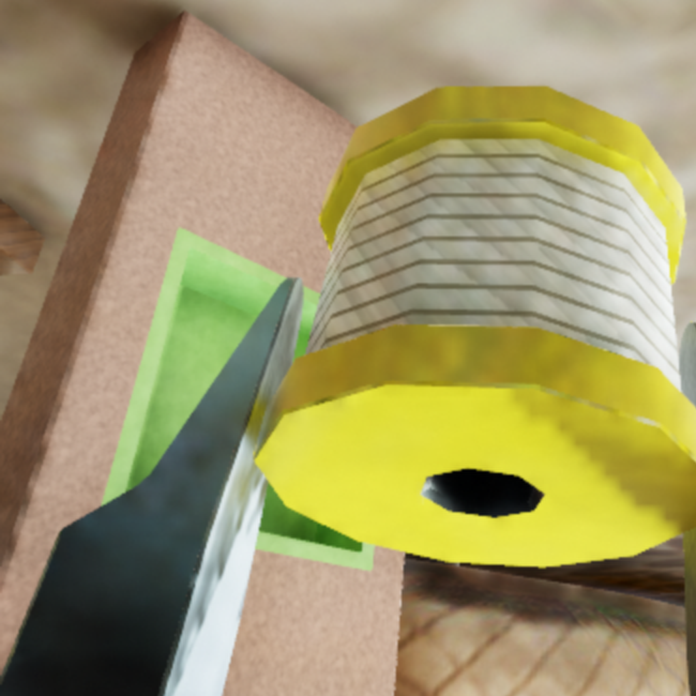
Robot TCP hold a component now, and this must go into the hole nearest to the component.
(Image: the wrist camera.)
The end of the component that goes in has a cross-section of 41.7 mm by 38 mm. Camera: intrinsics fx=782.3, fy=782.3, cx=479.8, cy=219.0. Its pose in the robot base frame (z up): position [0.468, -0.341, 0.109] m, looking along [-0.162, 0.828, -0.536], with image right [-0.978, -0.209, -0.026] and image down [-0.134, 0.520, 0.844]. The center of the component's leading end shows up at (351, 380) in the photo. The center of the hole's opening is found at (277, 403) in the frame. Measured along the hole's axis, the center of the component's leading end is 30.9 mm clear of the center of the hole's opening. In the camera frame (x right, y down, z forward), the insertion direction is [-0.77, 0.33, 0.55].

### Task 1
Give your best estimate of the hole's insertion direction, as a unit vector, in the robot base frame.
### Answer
[0.61, 0.79, 0.00]

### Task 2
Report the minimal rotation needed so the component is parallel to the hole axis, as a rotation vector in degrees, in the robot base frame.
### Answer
[-2, 1, 5]

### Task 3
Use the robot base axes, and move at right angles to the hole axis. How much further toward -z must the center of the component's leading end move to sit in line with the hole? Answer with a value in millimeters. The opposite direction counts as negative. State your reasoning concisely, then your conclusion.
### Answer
Move toward the bottom of the picture ≈ -0.1 mm, along [-0.39, 0.31, 0.87]
Move further from the camera ≈ 12.1 mm, along [-0.68, 0.53, -0.50]
z: -0.1 × 0.87 + 12.1 × -0.5 = -6.1 mm
=> 6.1

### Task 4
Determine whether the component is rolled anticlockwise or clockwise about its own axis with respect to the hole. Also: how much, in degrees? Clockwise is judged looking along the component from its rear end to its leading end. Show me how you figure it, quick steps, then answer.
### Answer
Across its leading end, its midline runs from (321, 524) to (374, 267)
Matched to the hole, that would run from (337, 530) to (362, 258)
So it's rolled about 8° clockwise
=> 8° clockwise

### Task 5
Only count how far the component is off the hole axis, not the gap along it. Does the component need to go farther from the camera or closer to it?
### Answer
Farther from the camera, by 12.1 mm.

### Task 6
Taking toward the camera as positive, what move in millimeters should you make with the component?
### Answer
-12.1 mm

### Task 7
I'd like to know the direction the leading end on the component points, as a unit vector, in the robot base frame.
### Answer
[0.68, 0.73, 0.04]

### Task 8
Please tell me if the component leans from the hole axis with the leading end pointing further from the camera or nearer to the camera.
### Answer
Nearer

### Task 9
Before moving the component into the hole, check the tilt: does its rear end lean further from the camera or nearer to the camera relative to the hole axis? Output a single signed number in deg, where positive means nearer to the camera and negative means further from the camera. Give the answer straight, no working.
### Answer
-6

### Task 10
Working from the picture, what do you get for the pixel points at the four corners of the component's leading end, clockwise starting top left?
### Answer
(334, 234), (410, 297), (369, 548), (267, 498)

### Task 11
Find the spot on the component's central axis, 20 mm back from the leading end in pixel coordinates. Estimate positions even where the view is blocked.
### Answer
(473, 344)

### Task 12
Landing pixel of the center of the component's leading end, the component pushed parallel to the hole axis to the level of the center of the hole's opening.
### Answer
(217, 423)

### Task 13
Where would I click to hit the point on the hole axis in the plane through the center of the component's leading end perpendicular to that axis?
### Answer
(409, 361)

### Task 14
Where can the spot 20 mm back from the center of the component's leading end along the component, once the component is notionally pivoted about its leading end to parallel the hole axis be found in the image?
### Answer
(464, 345)
